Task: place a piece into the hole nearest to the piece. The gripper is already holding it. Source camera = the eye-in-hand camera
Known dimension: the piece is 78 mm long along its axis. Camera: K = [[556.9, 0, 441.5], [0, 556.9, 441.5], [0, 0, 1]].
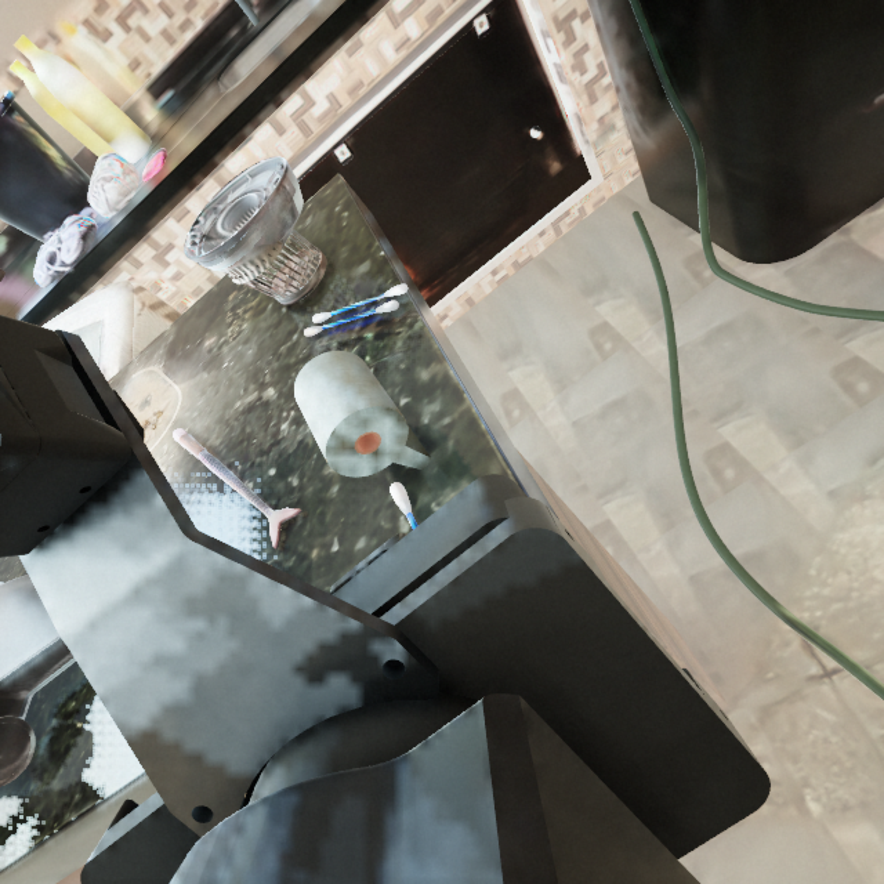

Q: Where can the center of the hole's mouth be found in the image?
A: [368, 443]
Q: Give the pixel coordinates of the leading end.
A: [394, 484]
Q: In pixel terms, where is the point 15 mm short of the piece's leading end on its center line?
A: [407, 511]
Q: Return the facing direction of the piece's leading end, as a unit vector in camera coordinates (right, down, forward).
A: [-0.39, -0.63, 0.67]
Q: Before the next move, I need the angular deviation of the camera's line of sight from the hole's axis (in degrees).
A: 43
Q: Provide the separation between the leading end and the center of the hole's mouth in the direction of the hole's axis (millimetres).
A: 29.7
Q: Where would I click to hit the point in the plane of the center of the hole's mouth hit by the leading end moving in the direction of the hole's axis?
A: [367, 440]
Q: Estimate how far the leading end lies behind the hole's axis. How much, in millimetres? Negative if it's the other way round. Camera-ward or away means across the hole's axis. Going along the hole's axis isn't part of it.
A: -1.7
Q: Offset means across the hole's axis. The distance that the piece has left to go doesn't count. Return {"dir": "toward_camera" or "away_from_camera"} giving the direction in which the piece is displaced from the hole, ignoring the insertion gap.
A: {"dir": "toward_camera"}
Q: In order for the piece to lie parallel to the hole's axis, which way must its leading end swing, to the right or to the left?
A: Left
